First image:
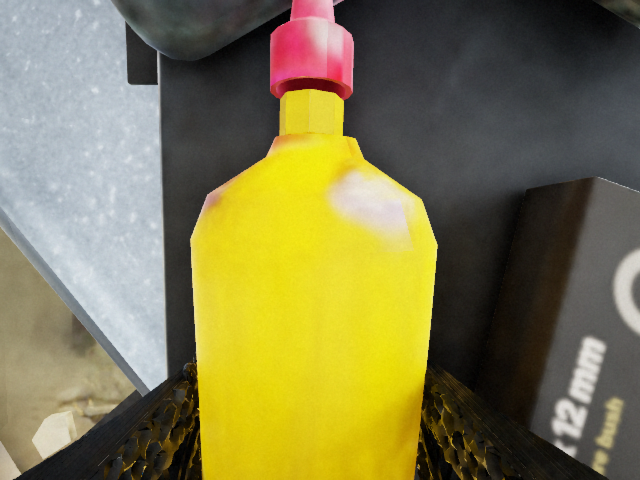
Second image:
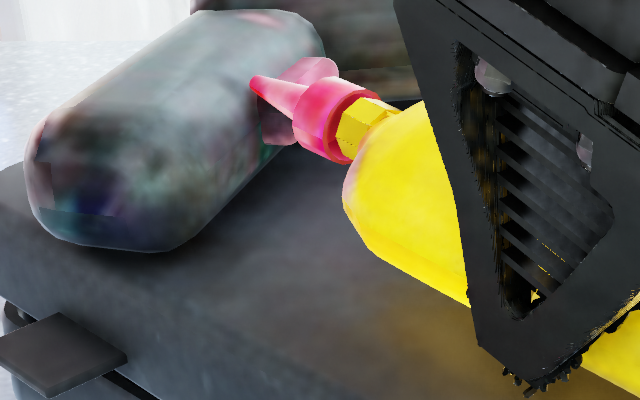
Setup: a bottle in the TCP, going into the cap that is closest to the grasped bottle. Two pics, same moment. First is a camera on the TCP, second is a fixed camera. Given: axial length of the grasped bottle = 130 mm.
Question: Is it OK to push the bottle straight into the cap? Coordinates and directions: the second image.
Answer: Yes. It's lined up and straight, so slide it straight in.
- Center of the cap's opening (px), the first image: (311, 91)
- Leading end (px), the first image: (311, 100)
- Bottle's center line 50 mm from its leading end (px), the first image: (306, 300)
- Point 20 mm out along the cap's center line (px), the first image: (308, 175)
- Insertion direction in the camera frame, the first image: [0.04, -0.99, -0.13]
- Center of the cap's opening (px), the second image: (353, 127)
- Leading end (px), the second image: (360, 127)
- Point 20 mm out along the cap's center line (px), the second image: (410, 154)
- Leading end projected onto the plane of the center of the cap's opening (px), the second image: (354, 124)
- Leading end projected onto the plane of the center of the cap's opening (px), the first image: (312, 90)
